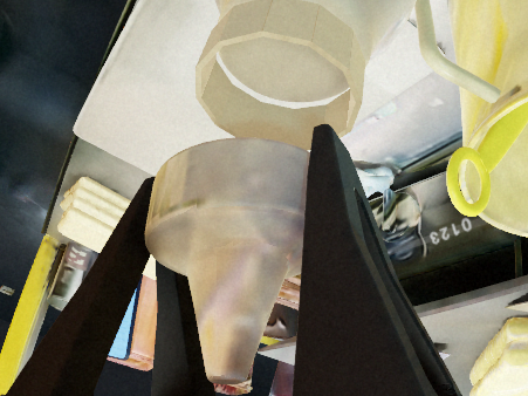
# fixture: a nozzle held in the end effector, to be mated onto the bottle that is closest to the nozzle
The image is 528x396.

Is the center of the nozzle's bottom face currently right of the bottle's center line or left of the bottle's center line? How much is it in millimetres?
Left, 2 mm
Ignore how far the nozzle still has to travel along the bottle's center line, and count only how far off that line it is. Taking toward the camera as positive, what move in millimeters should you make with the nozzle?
17 mm
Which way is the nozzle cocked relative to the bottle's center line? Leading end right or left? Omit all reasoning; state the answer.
Left
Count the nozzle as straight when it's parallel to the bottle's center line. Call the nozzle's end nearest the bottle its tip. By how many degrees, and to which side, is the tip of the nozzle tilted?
10° to the left
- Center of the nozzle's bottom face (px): (244, 188)
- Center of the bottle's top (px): (275, 98)
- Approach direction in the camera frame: [0.19, -0.84, 0.51]
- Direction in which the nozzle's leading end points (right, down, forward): [0.01, -0.85, 0.52]
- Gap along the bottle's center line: 15 mm
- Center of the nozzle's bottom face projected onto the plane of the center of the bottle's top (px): (256, 142)
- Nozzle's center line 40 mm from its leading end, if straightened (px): (204, 349)
